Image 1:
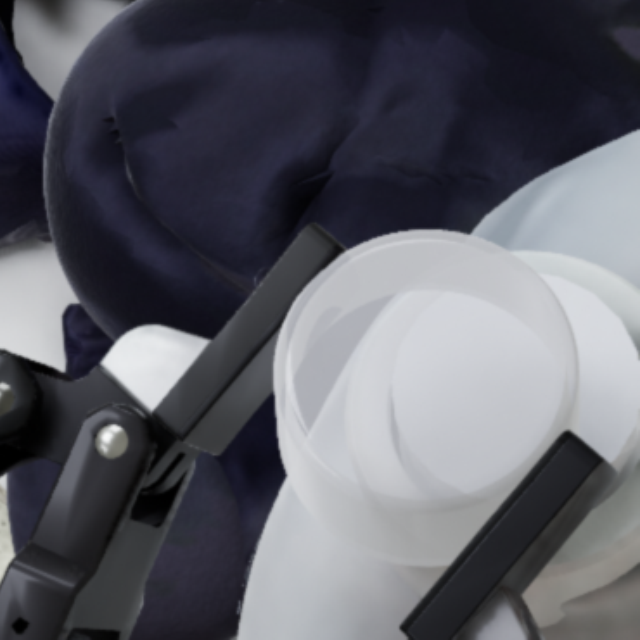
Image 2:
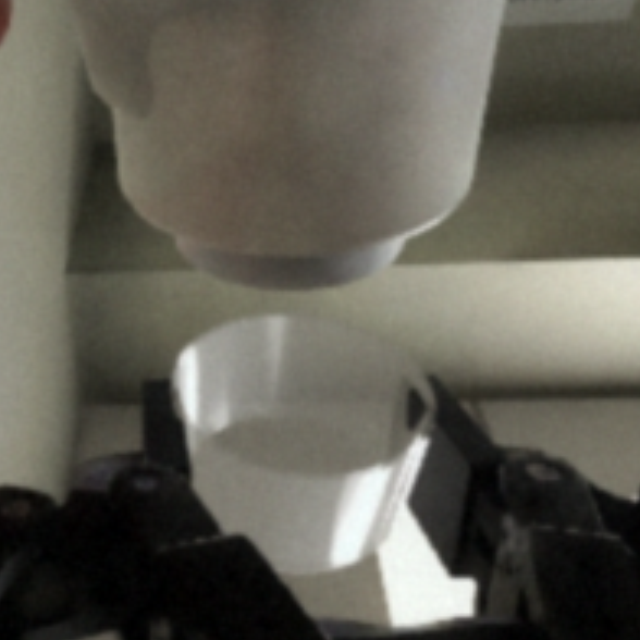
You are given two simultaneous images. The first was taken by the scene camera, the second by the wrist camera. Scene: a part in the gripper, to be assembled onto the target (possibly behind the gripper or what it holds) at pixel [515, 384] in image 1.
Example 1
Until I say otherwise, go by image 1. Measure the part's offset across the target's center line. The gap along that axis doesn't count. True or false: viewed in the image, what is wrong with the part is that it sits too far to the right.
False
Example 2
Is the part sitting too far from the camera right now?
No
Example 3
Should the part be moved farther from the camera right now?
Yes
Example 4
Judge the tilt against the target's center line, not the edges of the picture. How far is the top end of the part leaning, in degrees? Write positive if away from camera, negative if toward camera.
-2°
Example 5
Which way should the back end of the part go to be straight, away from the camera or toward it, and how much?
Away from the camera, 2 degrees.
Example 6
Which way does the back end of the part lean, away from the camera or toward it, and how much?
Toward the camera, 2 degrees.
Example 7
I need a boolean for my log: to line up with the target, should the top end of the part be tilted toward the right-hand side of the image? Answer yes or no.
no
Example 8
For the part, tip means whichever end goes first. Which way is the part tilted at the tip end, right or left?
Left
